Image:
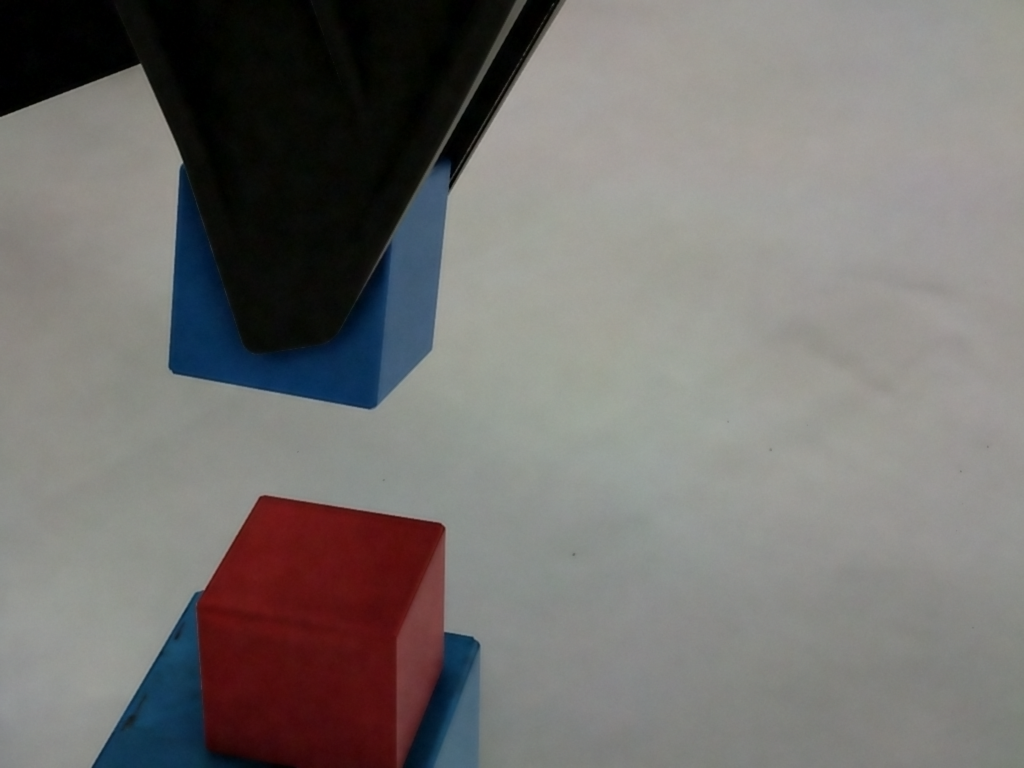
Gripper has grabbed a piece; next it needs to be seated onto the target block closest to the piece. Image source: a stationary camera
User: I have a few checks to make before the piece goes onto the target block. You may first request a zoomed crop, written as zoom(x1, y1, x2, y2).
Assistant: zoom(0, 158, 610, 768)
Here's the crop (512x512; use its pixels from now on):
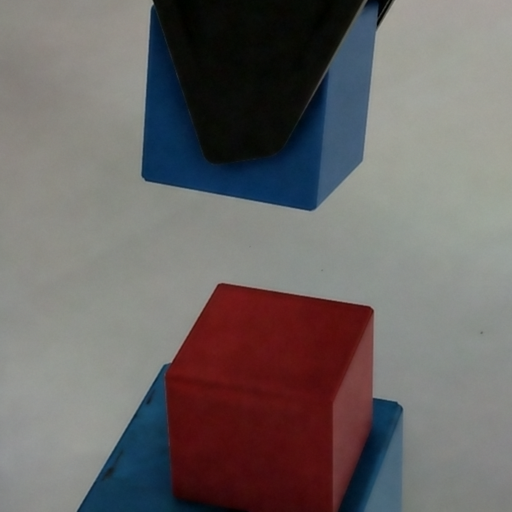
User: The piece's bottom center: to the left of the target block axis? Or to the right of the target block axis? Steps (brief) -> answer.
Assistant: Bottom at (255, 172), target block at (272, 338)
Gap along the axis ≈ 33.7 mm
Pushed straight on, it lands at (261, 336)
Its miss has a component of 10.5 px to the left
Scale that way ≈ 5.74 px/mm
Offset = 10.5 / 5.74 = 1.8 mm
Final answer: left
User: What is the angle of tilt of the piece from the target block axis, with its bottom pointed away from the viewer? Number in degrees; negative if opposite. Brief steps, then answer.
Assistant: If it were straight, the piece would be seen about 59° from end-on
It's seen about 72° from end-on
Its rear end leans 72 - 59 = 13° away from the viewer, so its bottom points toward the viewer
Final answer: -13
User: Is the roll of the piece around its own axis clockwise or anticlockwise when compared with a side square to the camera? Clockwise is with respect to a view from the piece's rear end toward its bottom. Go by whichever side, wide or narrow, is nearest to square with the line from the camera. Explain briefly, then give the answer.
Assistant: Across its bottom, its midline runs from (172, 157) to (340, 187)
Square to the camera, that would run from (166, 165) to (343, 179)
So it's rolled about 17° clockwise
Final answer: clockwise
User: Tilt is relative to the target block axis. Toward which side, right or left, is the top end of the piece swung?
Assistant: right
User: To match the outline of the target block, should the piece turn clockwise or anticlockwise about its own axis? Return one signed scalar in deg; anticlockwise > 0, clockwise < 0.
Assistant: 1
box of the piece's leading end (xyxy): [138, 135, 363, 213]
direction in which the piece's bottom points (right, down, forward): [-0.11, 0.94, 0.31]
